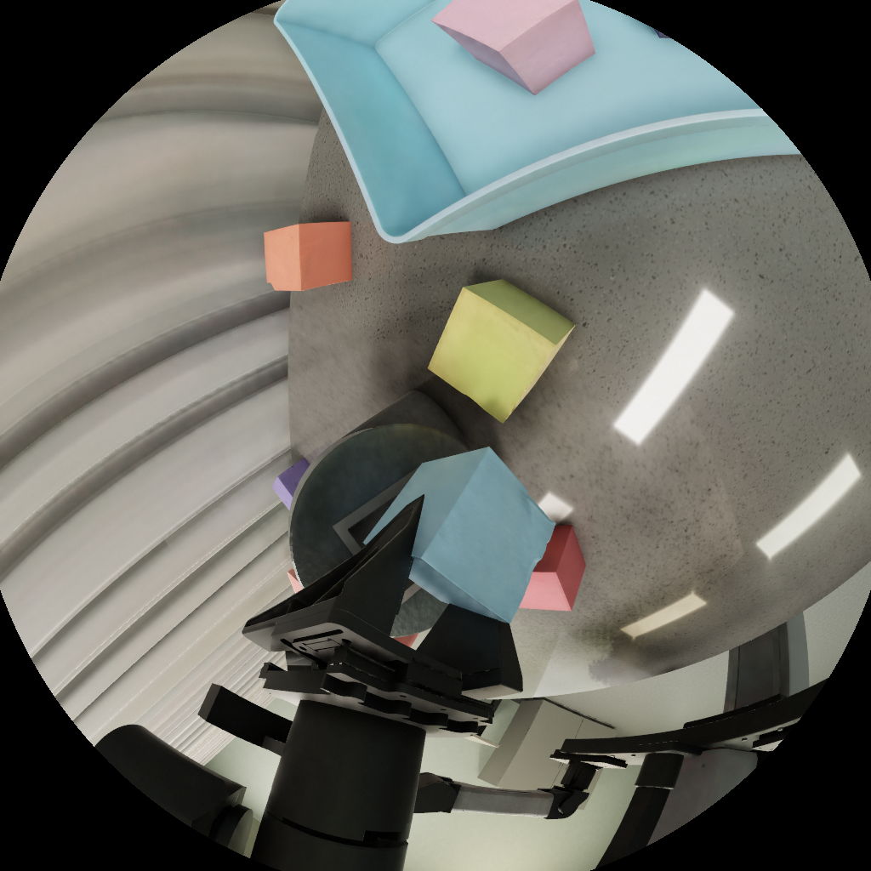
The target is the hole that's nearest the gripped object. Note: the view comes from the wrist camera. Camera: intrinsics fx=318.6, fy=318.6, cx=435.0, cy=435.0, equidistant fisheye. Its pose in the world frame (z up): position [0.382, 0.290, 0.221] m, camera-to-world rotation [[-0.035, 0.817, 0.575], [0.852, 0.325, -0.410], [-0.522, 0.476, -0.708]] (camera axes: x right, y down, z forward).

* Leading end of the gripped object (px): [430, 533]
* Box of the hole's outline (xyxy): [347, 478, 459, 596]
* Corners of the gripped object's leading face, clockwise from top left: [421, 462], [483, 524], [439, 600], [362, 542]
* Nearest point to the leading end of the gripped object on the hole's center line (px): [430, 554]
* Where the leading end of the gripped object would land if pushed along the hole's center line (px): [407, 521]

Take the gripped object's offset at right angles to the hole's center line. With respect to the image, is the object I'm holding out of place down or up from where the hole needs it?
up

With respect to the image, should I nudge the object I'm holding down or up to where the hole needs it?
down

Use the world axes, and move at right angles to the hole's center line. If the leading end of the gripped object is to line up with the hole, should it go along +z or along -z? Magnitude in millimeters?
+z, 6.8 mm

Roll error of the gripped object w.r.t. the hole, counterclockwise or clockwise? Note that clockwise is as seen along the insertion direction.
Counterclockwise

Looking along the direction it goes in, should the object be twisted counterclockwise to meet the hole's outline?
No.

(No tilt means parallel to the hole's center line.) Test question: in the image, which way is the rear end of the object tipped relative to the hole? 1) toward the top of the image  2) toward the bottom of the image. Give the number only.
1

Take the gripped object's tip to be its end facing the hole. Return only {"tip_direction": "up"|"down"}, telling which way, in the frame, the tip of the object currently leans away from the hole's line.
{"tip_direction": "down"}

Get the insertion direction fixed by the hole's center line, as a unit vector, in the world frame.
[0.56, -0.74, -0.37]

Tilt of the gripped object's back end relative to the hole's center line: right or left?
Right

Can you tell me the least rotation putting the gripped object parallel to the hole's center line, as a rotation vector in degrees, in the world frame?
[8, 8, -4]

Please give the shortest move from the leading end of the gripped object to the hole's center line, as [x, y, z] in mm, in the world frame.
[10.2, 4.3, 6.8]
